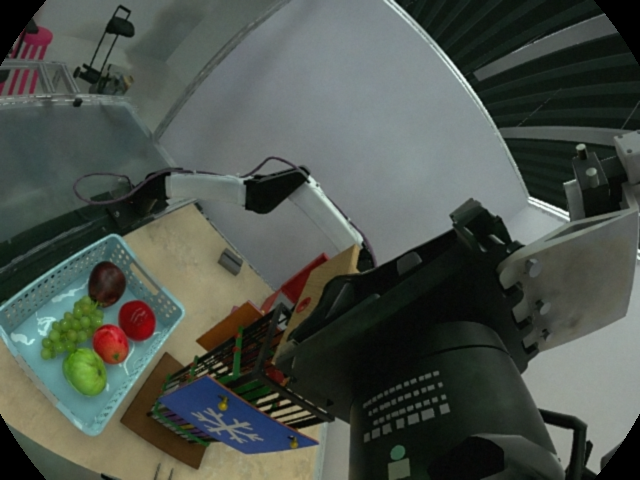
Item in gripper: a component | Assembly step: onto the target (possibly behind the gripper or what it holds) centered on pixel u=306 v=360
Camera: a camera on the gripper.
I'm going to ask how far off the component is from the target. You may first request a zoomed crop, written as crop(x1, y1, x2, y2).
crop(190, 180, 460, 450)
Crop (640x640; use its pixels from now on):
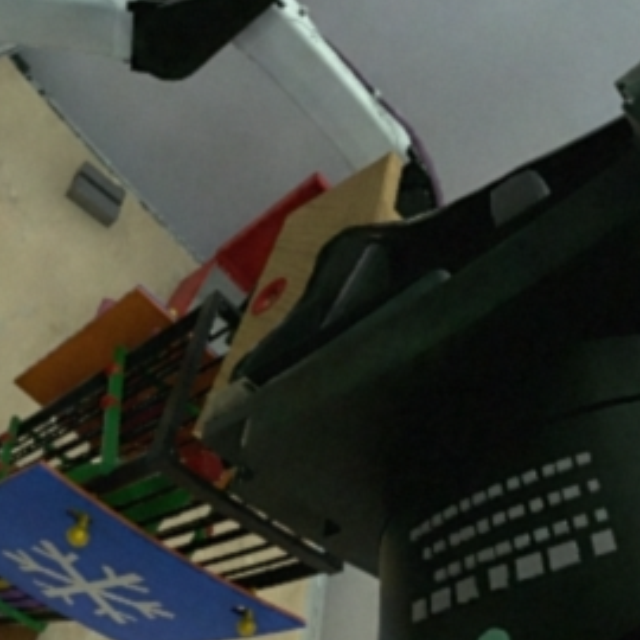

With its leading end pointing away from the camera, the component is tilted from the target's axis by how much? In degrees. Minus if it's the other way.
10.1

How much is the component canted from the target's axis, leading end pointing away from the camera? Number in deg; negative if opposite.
10.1

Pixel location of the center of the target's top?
(276, 428)

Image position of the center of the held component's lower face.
(346, 391)

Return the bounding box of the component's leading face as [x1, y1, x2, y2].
[191, 215, 438, 568]

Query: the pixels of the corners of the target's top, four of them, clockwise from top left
(216, 287), (352, 405), (344, 573), (157, 457)

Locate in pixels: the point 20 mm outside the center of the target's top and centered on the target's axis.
(312, 410)

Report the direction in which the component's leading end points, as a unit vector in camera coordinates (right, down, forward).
[-0.71, 0.50, 0.50]

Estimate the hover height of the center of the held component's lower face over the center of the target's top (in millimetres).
38 mm

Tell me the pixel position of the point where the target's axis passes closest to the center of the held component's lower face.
(347, 392)

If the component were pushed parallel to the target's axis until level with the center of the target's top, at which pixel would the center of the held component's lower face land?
(275, 427)
